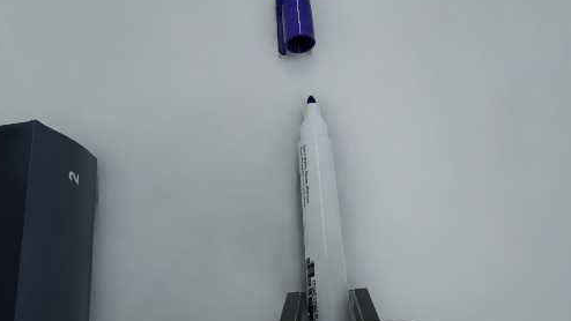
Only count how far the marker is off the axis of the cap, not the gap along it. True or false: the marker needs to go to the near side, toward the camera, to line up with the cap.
True

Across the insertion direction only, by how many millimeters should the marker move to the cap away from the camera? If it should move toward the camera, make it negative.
-3.3 mm

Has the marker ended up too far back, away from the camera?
Yes

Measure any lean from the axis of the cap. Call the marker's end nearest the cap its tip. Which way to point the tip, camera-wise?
Toward the camera.

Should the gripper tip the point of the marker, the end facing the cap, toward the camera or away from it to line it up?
Toward the camera

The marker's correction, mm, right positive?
-2.7 mm

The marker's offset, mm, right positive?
2.7 mm

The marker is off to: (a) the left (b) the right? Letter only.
b
